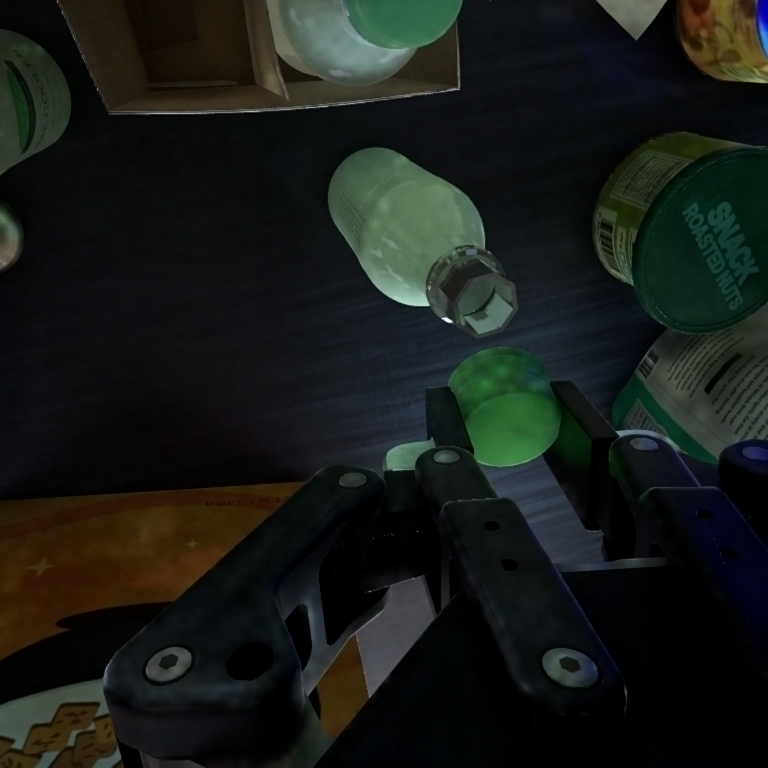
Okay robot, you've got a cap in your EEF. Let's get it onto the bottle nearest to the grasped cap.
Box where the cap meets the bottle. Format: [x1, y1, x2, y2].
[310, 180, 590, 460]
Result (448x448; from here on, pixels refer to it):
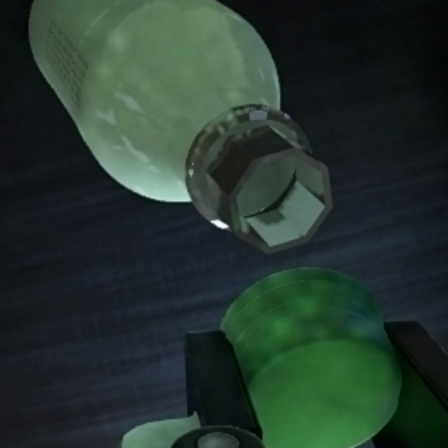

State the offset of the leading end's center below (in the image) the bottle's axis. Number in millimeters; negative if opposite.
10.1

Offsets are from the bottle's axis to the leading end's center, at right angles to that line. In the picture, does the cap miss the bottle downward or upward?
It misses downward in the picture.

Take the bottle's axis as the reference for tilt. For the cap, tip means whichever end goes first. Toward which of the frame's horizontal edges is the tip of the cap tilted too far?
Toward the top edge

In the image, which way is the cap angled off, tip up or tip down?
Tip up

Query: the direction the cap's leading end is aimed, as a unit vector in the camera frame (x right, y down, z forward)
[-0.07, -0.62, 0.78]

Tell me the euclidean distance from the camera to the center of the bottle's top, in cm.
19.5 cm

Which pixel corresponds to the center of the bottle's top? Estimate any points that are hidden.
(281, 201)

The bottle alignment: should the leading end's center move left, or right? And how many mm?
7.6 mm right

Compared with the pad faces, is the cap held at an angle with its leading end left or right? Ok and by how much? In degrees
1° left

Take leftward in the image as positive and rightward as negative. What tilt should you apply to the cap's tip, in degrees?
9°

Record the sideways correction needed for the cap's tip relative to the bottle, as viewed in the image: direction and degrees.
Left, 9°

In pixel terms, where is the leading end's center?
(296, 326)

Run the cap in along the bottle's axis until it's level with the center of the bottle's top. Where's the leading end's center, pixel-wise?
(239, 256)
